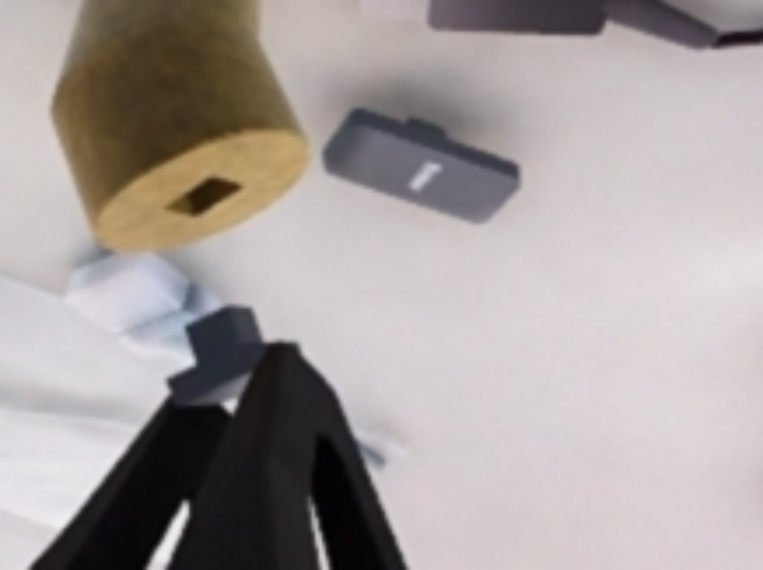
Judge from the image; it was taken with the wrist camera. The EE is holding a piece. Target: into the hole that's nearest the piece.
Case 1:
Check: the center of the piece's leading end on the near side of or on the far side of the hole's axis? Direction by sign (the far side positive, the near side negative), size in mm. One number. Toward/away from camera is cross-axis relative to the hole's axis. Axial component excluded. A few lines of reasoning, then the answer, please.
Leading end at (218,316), hole at (204,197)
Gap along the axis ≈ 13.3 mm
Pushed straight in, it lands at (188,242)
Its miss has a component of 35.0 px to the far side
Scale that way ≈ 2.28 px/mm
Offset = 35.0 / 2.28 = 15.4 mm
Answer: +15.4

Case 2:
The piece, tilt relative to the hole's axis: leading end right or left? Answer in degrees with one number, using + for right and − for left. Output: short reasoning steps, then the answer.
Leading end at (218,316)
10 mm back along its center line: (239,378)
If it were straight, that would be at (242,376)
The difference has a component of 3.5 px left
At about 6.56 px/mm, that's 3.5 / 6.56 = 0.5 mm
Its back end leans asin(0.5 / 10) = 3° that way, so its leading end points right
Answer: +3

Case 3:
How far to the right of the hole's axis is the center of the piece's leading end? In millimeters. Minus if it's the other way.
-5.0
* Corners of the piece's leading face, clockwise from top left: (181,326), (226,305), (253,306), (210,327)
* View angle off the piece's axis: 78°
